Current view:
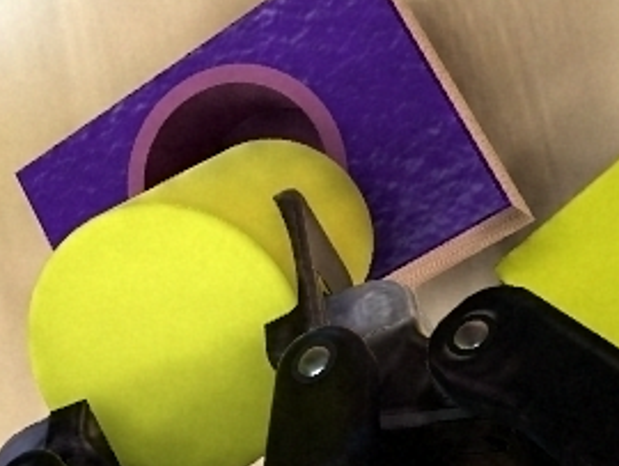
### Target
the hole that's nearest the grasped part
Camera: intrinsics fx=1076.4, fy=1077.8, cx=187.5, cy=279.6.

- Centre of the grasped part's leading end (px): (273, 238)
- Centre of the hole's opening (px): (233, 180)
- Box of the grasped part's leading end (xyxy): [178, 138, 374, 333]
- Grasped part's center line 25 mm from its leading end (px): (246, 265)
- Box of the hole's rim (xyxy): [143, 82, 328, 278]
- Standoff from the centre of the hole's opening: 6.2 mm
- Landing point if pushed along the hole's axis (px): (282, 239)
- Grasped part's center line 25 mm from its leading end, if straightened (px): (230, 232)

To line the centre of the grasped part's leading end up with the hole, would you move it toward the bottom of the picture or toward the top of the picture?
Up

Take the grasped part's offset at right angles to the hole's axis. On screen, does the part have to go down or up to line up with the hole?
Up

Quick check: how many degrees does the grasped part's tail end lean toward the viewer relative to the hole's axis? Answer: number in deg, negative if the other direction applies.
8.8

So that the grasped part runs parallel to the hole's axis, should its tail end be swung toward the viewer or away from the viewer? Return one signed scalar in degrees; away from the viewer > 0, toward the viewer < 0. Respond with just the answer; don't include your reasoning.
8.8

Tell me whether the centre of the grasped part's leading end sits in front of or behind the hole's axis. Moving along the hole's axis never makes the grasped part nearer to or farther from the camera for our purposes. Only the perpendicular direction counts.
In front
